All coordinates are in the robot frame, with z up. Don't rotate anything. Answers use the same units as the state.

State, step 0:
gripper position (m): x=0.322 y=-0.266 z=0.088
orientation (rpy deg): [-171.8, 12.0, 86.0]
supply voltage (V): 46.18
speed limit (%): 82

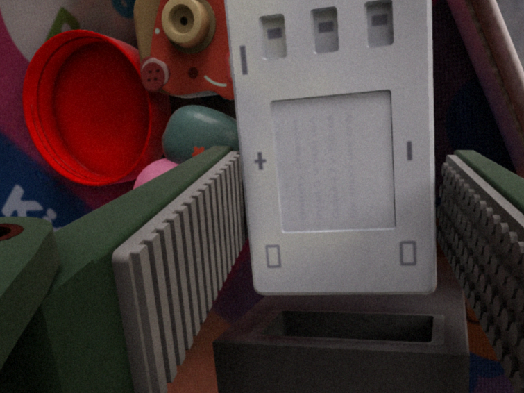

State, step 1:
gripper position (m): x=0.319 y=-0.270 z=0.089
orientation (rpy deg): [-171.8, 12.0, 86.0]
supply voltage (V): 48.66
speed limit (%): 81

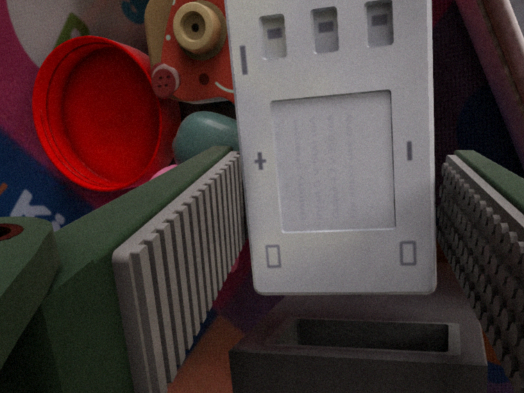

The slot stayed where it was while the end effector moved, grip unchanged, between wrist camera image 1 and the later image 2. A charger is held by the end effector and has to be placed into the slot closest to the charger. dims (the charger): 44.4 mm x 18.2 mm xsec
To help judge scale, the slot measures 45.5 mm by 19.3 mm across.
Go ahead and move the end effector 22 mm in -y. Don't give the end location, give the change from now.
x=0.000 y=-0.022 z=0.000
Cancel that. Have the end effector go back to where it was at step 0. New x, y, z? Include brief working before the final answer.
Now at x=0.319 y=-0.270 z=0.089
Move by x=0.003 y=0.004 z=-0.001
x: 0.319 + 0.003 = 0.322
y: -0.270 + 0.004 = -0.266
z: 0.089 - 0.001 = 0.088
Answer: x=0.322 y=-0.266 z=0.088
